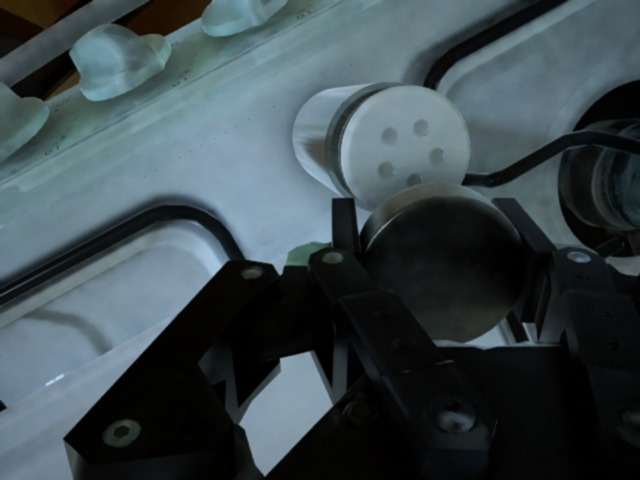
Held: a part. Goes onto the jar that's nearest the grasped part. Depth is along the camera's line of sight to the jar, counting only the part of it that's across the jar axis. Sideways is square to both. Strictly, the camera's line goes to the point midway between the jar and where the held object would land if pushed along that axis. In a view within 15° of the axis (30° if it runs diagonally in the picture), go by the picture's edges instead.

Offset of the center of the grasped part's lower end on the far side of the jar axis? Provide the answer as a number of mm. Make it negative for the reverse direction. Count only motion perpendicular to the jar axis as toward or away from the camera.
14.3

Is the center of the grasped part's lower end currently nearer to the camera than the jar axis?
no

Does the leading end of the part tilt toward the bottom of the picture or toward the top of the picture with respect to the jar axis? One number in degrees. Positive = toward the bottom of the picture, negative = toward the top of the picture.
-11

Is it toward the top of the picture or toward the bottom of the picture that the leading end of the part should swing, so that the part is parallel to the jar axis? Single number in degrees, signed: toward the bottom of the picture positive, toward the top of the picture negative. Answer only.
11

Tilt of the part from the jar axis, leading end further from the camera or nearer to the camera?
further

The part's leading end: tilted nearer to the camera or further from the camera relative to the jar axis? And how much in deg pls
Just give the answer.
further, 6°

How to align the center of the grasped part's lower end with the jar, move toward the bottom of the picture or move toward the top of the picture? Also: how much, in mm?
up, 23.2 mm

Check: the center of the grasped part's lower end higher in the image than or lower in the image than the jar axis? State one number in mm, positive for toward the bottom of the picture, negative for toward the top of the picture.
23.2
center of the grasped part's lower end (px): [431, 256]
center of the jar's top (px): [409, 155]
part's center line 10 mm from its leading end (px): [439, 270]
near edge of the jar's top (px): [351, 125]
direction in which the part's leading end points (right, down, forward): [-0.01, -0.36, 0.93]

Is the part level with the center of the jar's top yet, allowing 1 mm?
no
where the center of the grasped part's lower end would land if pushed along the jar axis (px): [414, 244]
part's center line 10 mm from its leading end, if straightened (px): [446, 266]
